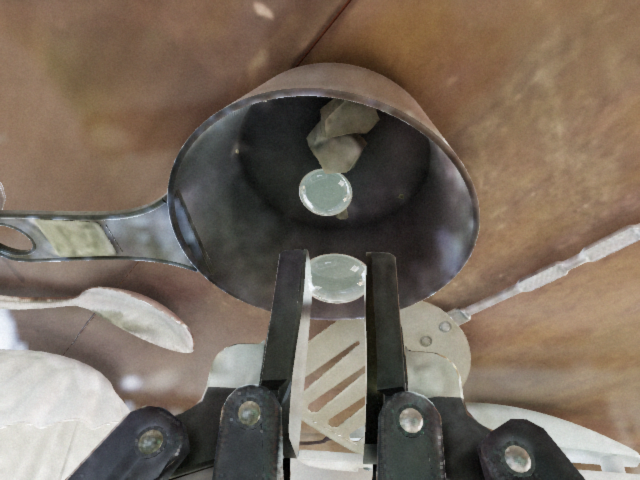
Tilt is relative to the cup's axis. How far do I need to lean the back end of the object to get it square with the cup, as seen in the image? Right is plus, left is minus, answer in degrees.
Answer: -7°
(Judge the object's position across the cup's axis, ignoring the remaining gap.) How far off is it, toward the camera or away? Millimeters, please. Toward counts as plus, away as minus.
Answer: -2.2 mm
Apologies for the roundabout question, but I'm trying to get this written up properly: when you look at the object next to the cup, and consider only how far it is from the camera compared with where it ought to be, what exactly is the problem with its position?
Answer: It's too far from the camera
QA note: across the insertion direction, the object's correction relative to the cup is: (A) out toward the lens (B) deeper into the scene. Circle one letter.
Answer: A
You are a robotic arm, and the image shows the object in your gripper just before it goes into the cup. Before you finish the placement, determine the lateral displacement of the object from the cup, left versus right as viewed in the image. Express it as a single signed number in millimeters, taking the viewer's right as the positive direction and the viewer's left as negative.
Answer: +6.9 mm
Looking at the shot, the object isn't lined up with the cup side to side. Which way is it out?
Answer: Right
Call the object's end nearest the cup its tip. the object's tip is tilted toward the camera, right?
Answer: yes
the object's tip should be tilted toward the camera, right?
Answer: no
